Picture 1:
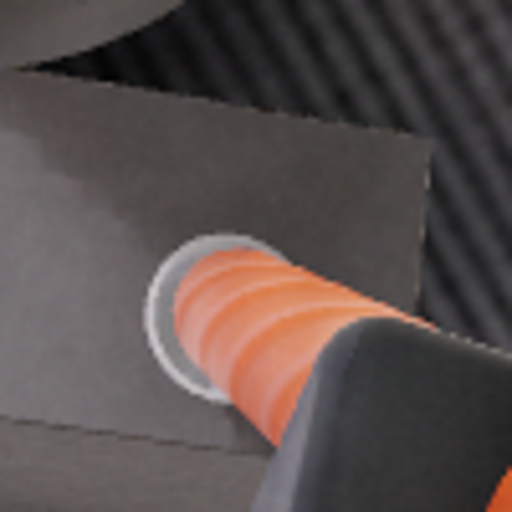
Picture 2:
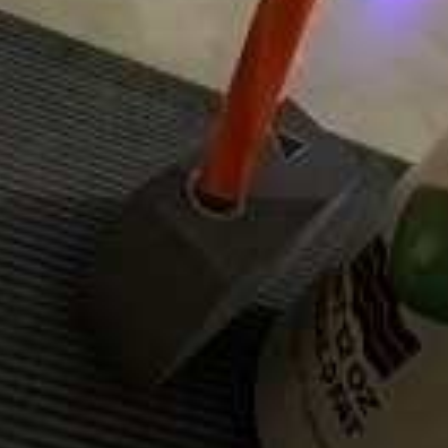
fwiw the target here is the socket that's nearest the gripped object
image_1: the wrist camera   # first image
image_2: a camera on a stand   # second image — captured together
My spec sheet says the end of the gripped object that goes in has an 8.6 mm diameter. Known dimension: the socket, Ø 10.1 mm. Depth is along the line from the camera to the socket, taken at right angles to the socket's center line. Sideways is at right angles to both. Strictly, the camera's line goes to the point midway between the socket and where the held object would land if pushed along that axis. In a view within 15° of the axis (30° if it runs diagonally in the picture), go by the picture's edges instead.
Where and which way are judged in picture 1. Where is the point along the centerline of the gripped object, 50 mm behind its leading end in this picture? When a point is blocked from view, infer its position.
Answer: (298, 354)
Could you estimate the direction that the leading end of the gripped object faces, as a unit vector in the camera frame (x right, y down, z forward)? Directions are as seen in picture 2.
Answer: [-0.30, 0.87, 0.38]
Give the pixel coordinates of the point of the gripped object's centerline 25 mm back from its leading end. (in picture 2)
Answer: (264, 62)
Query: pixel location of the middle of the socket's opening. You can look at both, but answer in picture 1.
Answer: (229, 318)
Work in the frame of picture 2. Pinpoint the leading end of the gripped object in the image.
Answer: (219, 185)
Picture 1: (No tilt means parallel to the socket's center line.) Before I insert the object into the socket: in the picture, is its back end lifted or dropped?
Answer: Dropped
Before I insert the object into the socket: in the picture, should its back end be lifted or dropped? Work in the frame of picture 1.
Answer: Lifted
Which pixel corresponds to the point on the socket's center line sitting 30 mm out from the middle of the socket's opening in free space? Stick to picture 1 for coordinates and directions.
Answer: (347, 219)
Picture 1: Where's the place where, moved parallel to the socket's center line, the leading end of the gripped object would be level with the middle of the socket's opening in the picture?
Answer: (231, 320)
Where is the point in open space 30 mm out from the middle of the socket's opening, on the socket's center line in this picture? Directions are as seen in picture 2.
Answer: (294, 77)
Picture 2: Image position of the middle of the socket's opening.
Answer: (216, 192)
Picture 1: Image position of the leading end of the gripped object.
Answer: (238, 314)
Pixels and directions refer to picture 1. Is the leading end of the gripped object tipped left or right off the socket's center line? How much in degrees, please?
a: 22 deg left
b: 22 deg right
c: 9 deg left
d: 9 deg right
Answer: d
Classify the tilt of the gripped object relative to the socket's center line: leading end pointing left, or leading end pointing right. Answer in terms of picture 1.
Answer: right
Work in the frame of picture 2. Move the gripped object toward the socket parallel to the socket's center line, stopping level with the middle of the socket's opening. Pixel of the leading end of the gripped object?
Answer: (215, 192)
